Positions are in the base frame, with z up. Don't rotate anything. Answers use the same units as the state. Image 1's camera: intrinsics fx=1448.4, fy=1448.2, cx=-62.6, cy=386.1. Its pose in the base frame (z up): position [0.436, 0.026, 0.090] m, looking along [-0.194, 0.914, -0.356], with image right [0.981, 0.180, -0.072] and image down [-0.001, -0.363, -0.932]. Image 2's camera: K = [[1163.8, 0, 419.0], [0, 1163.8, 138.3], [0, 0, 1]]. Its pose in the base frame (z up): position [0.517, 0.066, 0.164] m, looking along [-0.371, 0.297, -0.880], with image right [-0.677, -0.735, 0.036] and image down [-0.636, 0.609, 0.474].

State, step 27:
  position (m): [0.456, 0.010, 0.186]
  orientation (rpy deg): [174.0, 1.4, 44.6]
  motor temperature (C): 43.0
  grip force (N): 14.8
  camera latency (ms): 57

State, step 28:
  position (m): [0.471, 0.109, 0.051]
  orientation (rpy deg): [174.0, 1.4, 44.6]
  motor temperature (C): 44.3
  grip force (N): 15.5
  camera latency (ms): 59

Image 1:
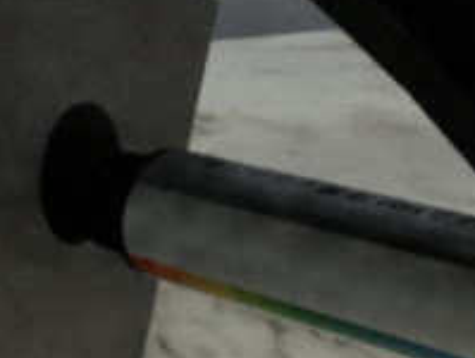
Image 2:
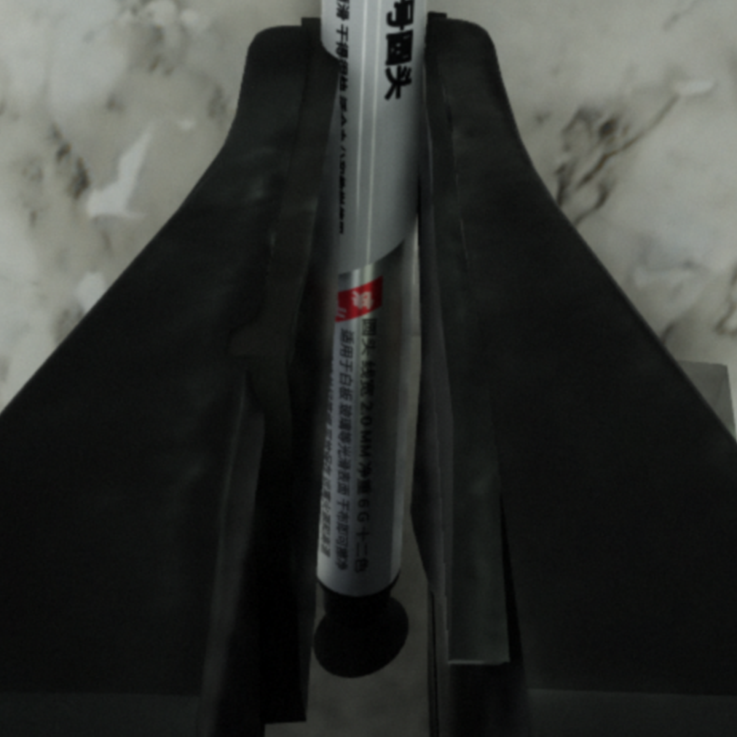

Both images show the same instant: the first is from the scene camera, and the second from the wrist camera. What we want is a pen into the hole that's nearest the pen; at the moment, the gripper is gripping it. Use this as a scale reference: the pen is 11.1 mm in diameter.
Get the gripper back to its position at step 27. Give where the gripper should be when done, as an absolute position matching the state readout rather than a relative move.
[0.456, 0.010, 0.186]
